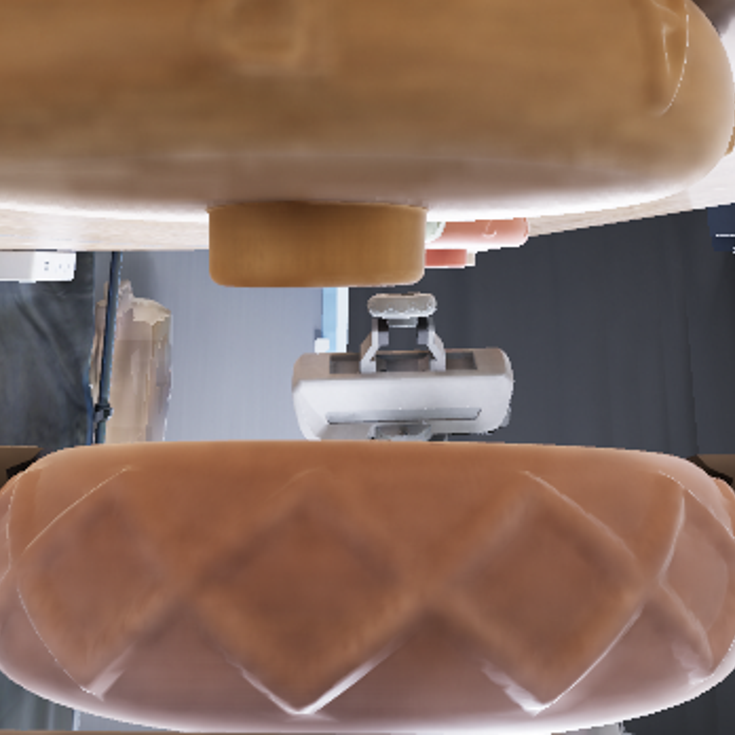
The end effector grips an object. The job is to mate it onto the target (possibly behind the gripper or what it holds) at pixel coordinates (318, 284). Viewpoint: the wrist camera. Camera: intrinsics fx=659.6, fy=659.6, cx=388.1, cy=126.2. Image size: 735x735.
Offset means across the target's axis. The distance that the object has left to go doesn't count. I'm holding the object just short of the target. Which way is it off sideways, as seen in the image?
Right.

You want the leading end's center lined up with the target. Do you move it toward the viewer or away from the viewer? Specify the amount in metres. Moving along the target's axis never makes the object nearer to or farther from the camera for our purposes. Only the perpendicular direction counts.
Unclear from this view: probably between 0.008 m toward and 0.013 m away. I'd look again from closer, or from another side.

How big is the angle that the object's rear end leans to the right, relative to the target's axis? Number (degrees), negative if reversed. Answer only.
-2

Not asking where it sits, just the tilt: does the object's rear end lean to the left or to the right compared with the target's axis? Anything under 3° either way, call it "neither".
neither

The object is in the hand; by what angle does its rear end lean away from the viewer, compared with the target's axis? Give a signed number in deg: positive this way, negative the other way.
-17

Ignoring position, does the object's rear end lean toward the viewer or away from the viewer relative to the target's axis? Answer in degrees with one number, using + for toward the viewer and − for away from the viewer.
17

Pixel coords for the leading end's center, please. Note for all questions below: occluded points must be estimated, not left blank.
(371, 457)

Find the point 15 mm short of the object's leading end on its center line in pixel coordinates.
(368, 618)

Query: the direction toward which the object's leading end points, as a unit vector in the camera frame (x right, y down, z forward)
[0.01, -0.88, 0.48]

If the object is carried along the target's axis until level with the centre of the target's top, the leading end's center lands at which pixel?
(371, 283)

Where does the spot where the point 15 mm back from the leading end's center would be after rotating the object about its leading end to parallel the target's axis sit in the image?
(371, 603)
